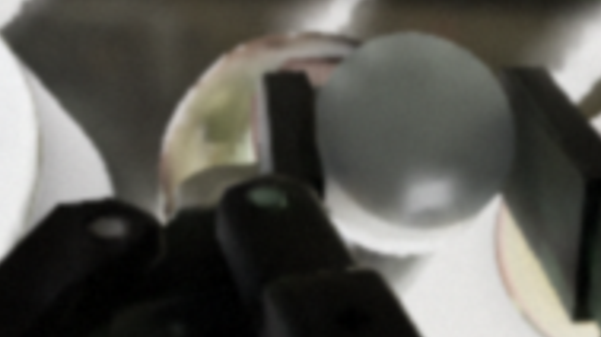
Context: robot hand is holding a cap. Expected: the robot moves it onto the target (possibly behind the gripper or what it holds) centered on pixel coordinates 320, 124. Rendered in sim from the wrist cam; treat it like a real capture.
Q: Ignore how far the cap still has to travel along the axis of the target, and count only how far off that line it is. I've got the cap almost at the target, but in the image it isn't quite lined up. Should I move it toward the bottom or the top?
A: top
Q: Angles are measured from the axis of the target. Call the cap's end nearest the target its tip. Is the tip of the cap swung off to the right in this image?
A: No.
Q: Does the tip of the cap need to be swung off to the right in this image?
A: Yes.
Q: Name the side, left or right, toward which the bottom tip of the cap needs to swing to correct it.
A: right
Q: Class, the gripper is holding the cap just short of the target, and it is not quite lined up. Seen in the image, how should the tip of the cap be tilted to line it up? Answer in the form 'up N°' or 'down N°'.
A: up 4°
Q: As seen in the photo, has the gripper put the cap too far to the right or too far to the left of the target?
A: It has put it too far to the right.
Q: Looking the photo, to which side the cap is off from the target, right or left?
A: Right
